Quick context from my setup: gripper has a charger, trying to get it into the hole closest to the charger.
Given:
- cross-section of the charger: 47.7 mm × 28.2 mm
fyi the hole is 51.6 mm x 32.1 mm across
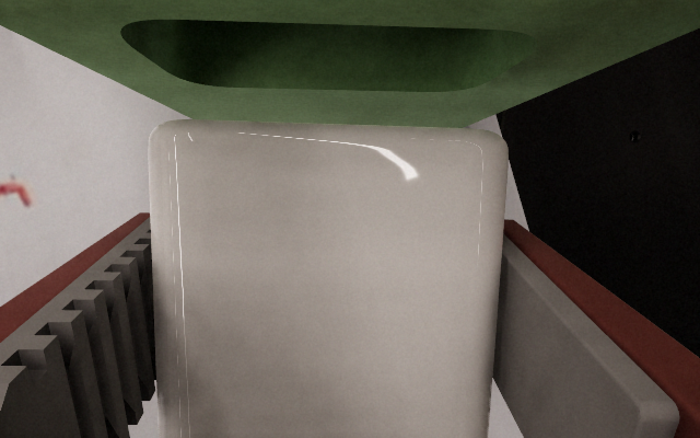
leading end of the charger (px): [332, 130]
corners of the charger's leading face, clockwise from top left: [129, 114], [528, 128], [455, 139], [194, 131]
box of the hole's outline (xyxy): [124, 19, 537, 92]
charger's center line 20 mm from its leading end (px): [329, 262]
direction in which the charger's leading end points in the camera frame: [0.02, -0.99, -0.13]
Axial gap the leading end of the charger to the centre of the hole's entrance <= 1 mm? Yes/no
no
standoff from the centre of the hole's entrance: 9.1 mm
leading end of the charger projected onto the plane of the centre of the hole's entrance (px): [332, 66]
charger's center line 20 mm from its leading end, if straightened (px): [331, 263]
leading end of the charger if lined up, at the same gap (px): [332, 129]
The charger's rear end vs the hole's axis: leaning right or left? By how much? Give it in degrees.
1 deg left
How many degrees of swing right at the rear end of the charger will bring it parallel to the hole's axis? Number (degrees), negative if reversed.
1
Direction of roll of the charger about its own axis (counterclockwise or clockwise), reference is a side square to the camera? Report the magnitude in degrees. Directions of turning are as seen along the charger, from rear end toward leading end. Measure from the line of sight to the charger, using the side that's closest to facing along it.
3 deg clockwise
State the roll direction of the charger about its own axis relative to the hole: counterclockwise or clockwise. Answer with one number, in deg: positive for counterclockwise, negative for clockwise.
-2
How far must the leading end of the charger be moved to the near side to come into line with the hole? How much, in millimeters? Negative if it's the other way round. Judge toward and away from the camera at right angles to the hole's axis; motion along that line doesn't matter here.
0.7
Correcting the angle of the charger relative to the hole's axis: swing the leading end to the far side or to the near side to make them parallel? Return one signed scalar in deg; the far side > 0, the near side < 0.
3
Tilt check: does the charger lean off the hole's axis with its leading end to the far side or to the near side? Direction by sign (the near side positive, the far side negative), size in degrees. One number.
3
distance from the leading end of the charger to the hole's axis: 0.7 mm
